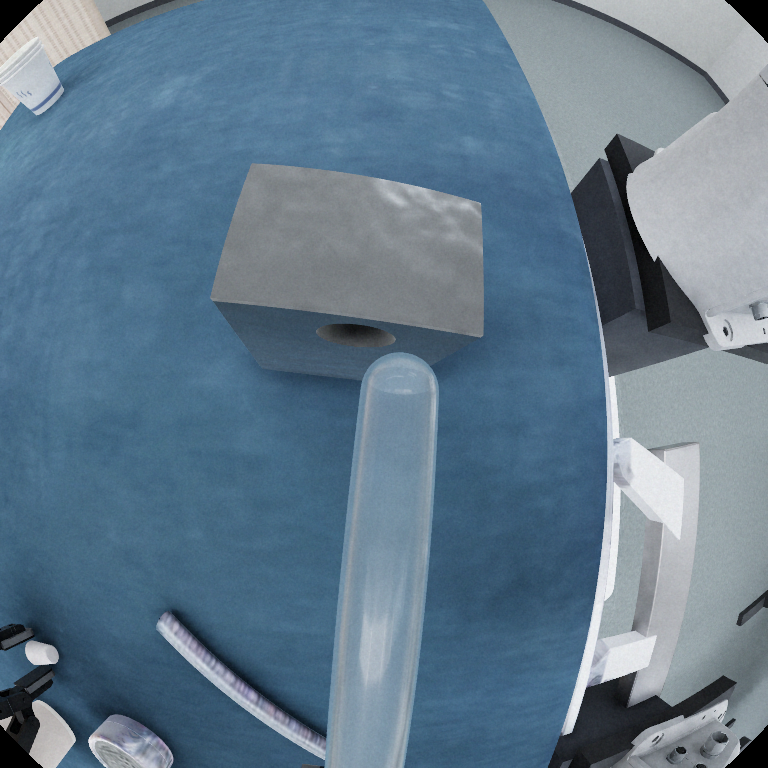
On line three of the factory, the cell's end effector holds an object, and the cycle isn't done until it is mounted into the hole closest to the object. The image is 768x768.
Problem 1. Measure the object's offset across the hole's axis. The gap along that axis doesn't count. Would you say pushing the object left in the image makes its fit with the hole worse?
No

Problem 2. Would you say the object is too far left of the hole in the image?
No

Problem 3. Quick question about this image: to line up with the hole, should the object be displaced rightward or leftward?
It should be displaced leftward.

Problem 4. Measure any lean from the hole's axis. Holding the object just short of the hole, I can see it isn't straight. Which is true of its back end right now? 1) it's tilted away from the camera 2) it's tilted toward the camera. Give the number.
2

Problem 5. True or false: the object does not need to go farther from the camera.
True

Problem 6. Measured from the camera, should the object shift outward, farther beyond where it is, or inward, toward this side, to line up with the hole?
Inward

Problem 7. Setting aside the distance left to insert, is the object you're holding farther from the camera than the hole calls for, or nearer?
Farther
